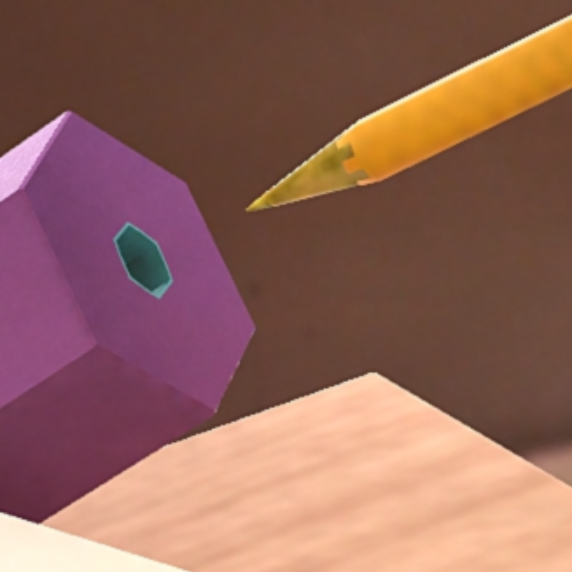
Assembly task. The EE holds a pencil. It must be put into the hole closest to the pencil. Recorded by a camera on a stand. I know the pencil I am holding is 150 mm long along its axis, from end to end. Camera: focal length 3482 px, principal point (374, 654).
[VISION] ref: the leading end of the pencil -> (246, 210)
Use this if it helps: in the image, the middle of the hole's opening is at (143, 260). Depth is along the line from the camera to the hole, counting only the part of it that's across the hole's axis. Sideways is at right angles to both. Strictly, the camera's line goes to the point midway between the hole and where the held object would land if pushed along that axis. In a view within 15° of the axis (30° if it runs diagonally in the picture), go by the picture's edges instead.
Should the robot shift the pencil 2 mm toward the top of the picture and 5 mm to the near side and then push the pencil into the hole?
No. That move goes the wrong way. Swing the pencil's tail end 7 degrees toward the top of the picture and 6 degrees to the near side, pivoting on its leading end. Shift the pencil 2 mm toward the top of the picture and 5 mm to the far side. Then push it straight in.

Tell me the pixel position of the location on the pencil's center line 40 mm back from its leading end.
(513, 80)

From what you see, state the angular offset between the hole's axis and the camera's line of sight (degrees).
60 degrees

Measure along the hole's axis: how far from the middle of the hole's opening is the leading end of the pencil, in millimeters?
20 mm

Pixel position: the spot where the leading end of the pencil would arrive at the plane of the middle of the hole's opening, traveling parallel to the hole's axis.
(135, 283)

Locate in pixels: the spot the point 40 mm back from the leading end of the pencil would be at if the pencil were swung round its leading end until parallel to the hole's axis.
(485, 53)
